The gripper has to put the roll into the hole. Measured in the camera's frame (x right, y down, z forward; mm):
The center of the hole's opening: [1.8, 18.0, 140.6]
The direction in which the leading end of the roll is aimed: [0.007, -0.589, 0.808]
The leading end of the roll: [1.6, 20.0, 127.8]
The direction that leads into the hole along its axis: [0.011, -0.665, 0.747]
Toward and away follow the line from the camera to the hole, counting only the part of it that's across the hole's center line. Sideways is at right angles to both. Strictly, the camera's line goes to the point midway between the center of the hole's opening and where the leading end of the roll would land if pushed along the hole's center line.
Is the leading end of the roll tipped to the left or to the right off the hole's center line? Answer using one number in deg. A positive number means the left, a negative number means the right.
0

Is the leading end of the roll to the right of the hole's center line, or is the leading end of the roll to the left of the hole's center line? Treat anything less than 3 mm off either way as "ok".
ok

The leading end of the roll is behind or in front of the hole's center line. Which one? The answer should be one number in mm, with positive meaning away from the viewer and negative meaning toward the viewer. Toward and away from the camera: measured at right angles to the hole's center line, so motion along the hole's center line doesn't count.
-7.0

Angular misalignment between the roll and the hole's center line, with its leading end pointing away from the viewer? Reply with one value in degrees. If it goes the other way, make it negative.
6
